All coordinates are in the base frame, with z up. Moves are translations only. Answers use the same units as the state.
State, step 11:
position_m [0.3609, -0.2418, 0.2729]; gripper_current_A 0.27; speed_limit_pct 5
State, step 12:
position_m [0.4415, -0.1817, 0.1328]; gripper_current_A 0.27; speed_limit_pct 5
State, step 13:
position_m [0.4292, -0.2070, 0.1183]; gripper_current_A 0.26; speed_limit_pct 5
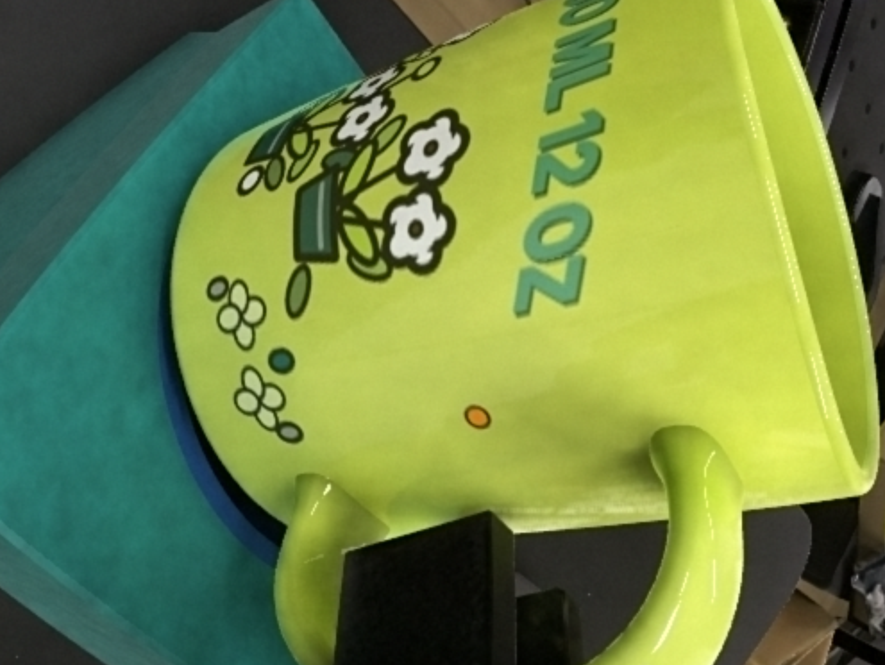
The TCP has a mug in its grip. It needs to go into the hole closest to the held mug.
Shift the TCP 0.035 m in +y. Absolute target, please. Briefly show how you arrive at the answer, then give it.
Now at [0.4292, -0.2070, 0.1183]
Move by [0.0000, 0.0350, 0.0000]
x: 0.4292 + 0.0000 = 0.4292
y: -0.2070 + 0.0350 = -0.1720
z: 0.1183 + 0.0000 = 0.1183
So: [0.4292, -0.1720, 0.1183]
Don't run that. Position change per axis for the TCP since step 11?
[0.0683, 0.0348, -0.1546]
